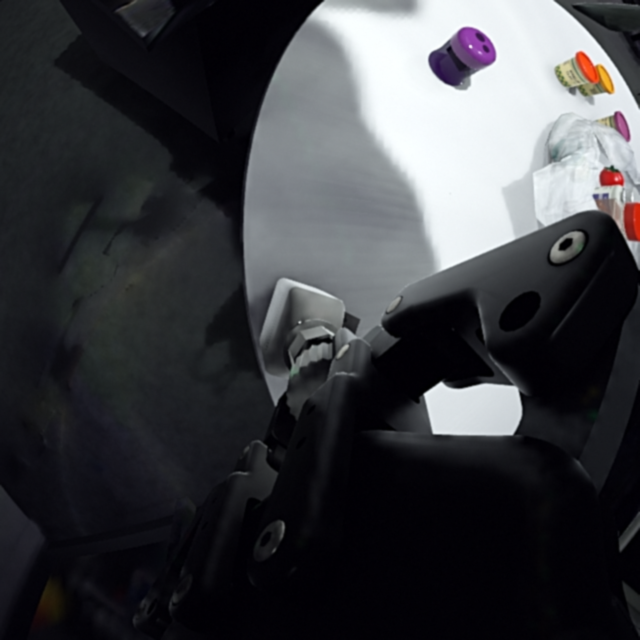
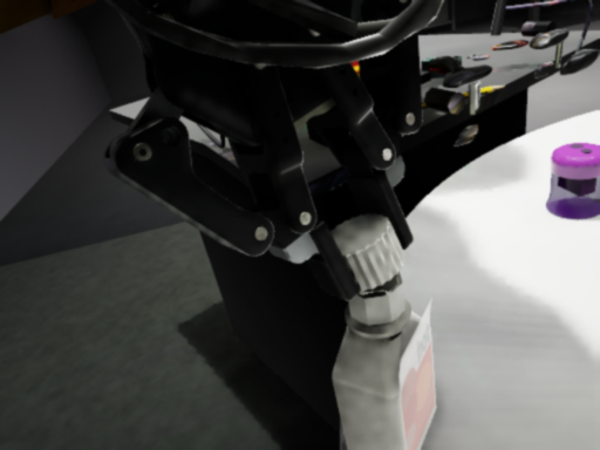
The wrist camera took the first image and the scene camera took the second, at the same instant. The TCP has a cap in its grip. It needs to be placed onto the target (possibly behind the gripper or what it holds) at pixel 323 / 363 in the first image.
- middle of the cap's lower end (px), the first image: (328, 379)
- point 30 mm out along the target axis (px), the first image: (343, 390)
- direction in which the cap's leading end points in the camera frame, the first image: [0.03, -0.21, 0.98]
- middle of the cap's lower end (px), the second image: (369, 267)
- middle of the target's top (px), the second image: (373, 279)
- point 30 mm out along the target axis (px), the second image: (365, 224)
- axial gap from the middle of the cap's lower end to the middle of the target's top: 0.010 m
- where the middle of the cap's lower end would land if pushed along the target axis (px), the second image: (372, 285)
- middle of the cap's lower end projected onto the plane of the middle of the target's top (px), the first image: (323, 371)

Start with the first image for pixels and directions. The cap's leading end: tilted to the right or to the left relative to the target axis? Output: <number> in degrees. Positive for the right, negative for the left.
15

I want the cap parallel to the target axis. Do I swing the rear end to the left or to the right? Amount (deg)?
15° right

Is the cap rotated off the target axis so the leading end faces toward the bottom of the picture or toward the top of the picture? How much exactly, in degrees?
0°

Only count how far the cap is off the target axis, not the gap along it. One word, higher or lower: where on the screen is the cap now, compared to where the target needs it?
lower

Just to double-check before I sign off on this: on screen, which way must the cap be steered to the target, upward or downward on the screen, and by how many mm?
Upward, 4 mm
